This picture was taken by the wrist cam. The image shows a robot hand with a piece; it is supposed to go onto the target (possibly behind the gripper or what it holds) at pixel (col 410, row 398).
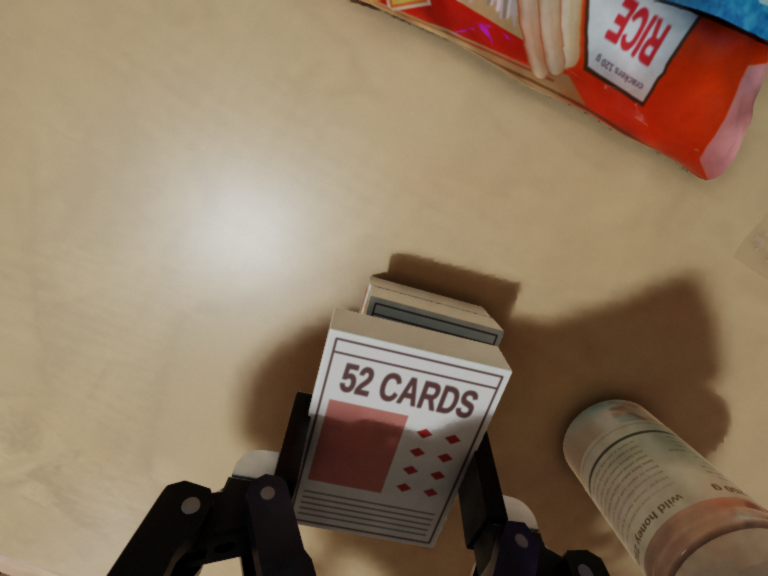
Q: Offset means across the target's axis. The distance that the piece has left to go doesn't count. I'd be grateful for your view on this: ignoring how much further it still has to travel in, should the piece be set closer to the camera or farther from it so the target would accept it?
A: farther
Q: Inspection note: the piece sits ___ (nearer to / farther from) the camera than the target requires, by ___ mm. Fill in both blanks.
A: Nearer to, 7 mm
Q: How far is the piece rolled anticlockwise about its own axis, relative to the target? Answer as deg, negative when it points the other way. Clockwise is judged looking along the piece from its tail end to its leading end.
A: 1
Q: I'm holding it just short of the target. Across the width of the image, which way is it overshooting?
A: To the left.
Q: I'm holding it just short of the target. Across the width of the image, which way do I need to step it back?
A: To the right.
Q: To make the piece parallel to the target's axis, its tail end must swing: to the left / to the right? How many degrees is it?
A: 1 degree right
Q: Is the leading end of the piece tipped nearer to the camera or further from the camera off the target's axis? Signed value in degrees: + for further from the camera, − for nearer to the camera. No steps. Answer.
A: -5
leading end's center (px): [386, 420]
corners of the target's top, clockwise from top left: [370, 294], [506, 330], [444, 487], [322, 460]
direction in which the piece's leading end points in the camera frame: [-0.02, -0.35, 0.94]
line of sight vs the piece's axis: 39 degrees
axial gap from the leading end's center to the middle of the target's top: 26 mm
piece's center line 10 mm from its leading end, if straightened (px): [387, 435]
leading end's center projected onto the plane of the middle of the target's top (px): [384, 388]
